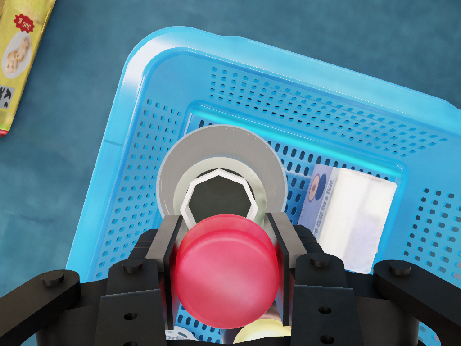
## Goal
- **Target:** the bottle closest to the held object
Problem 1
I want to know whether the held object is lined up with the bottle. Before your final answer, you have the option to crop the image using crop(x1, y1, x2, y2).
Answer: crop(50, 106, 290, 346)
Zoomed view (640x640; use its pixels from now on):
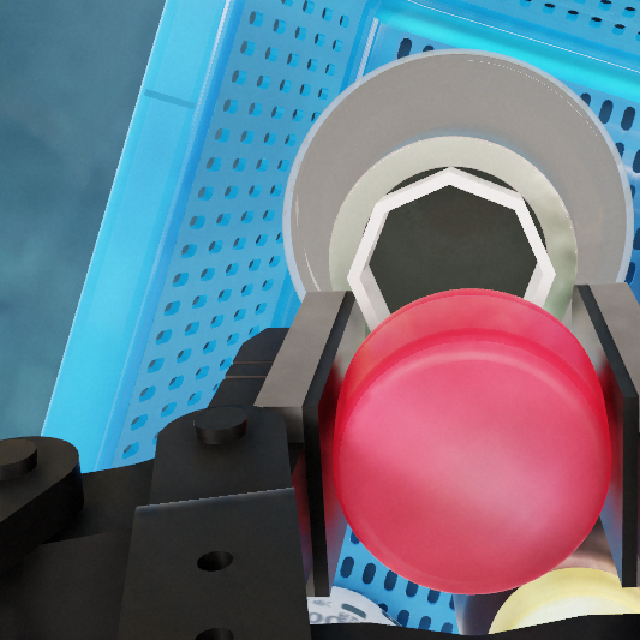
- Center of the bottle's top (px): [451, 275]
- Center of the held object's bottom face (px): [470, 415]
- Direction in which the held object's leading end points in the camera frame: [-0.02, -0.17, 0.99]
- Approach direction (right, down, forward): [0.00, -0.06, 1.00]
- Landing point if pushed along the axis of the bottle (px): [471, 399]
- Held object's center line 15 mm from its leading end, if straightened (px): [470, 453]

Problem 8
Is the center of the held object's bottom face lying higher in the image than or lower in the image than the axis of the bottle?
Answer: Lower

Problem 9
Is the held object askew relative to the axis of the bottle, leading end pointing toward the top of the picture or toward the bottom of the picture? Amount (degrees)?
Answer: Up, 6°

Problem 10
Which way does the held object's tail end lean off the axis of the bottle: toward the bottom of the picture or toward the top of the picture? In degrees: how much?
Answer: Down, 6°

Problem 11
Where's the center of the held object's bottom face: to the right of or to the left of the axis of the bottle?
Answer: Right
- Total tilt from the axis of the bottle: 6°
